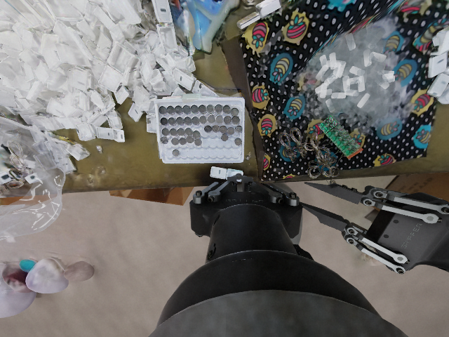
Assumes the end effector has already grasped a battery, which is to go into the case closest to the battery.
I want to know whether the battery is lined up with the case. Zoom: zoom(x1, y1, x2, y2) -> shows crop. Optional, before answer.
zoom(200, 120, 300, 220)
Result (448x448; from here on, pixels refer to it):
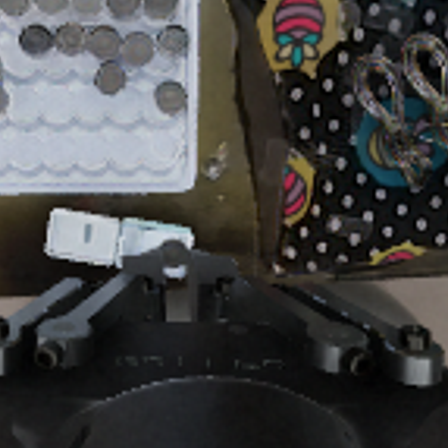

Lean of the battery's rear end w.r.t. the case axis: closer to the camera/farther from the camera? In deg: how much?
Can't tell exactly from this view: somewhere between 37 degrees closer and 39 degrees farther. A closer look or another angle would help.

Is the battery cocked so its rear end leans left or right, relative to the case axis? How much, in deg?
Can't tell exactly from this view: probably between 23 degrees left and 54 degrees right. A closer look or another angle would help.

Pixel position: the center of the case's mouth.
[154, 250]

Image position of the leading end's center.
[172, 251]

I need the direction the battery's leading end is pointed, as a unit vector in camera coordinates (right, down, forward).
[0.05, -0.39, 0.92]

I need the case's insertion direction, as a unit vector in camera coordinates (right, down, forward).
[0.04, -0.26, 0.96]

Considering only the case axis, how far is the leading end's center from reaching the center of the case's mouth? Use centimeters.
Unclear from this far: roughly 0.60 to 3.20 cm. A closer look would settle it.

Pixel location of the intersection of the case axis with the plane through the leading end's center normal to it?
[154, 261]

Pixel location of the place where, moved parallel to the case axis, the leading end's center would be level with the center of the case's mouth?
[170, 241]
